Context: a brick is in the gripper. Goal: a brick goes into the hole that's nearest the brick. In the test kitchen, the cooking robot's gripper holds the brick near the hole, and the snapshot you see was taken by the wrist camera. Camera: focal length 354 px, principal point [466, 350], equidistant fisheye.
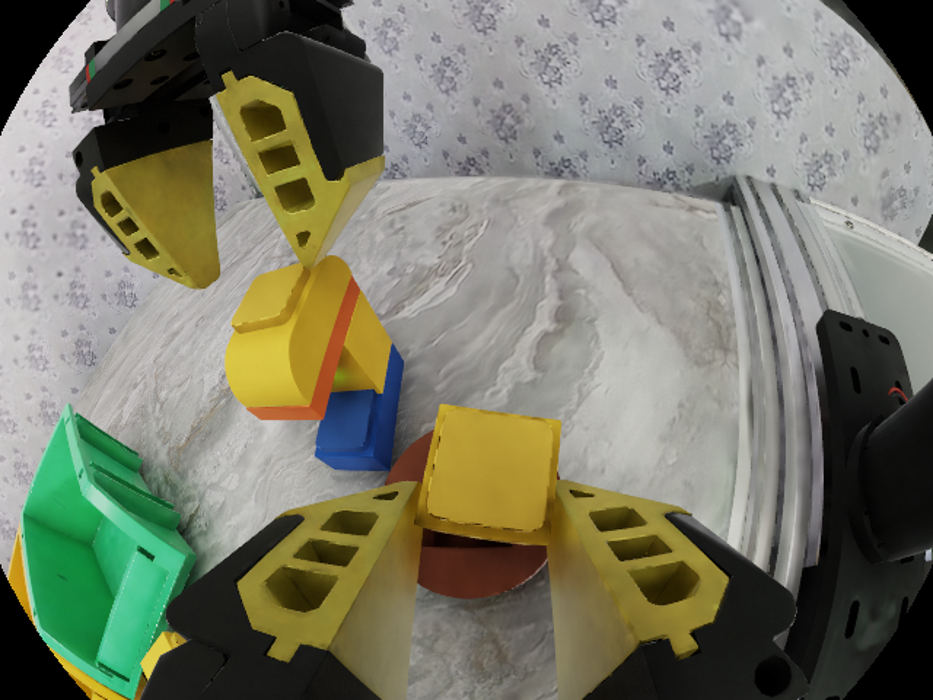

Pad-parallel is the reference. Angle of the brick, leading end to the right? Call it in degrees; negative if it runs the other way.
0

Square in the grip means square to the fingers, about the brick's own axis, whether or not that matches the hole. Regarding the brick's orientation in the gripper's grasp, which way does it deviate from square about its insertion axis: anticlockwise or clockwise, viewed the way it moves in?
Clockwise

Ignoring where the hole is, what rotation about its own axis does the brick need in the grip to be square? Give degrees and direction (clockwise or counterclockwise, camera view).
9° counterclockwise

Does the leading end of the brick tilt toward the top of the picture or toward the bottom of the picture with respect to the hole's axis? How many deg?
6° up

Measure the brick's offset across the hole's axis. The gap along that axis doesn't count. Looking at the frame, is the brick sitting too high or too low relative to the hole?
Too high

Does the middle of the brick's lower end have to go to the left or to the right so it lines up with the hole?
Left

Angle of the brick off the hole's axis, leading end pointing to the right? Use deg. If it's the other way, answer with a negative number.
-10

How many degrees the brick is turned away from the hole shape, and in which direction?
10° clockwise

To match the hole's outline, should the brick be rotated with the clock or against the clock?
against
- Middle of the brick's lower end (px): [488, 494]
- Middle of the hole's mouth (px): [467, 504]
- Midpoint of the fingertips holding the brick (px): [484, 495]
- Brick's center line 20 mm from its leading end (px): [489, 484]
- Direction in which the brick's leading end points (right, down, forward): [0.04, 0.52, 0.85]
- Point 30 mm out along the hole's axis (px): [445, 483]
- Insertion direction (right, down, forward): [0.21, 0.59, 0.78]
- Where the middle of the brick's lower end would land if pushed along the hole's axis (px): [492, 499]
